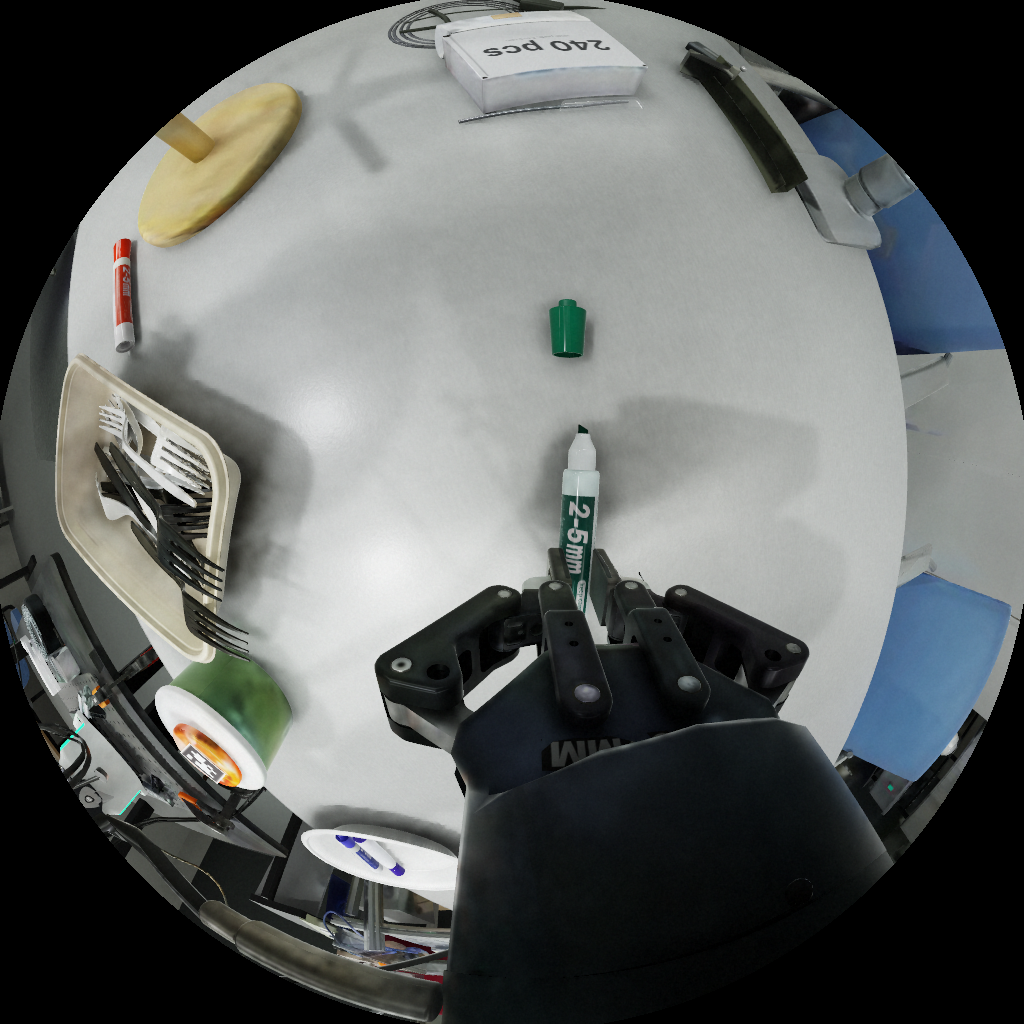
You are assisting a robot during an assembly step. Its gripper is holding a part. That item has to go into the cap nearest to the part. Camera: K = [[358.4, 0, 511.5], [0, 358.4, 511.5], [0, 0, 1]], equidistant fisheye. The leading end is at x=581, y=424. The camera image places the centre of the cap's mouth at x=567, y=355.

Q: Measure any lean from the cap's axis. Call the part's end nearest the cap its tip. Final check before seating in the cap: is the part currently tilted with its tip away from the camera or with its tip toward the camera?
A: It is tilted with its tip 7° away from the camera.
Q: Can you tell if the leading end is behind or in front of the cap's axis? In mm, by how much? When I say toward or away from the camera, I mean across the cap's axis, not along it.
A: Can't tell exactly from this view: probably between 7.0 mm in front and 4.0 mm behind. I'd look again from closer, or from another side.
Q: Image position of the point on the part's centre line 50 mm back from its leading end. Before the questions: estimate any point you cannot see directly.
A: x=576, y=529
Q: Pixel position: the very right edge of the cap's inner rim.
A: x=581, y=355
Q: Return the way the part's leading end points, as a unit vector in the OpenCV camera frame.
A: [0.04, -0.99, -0.13]
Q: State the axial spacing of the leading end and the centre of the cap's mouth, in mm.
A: 34.1 mm
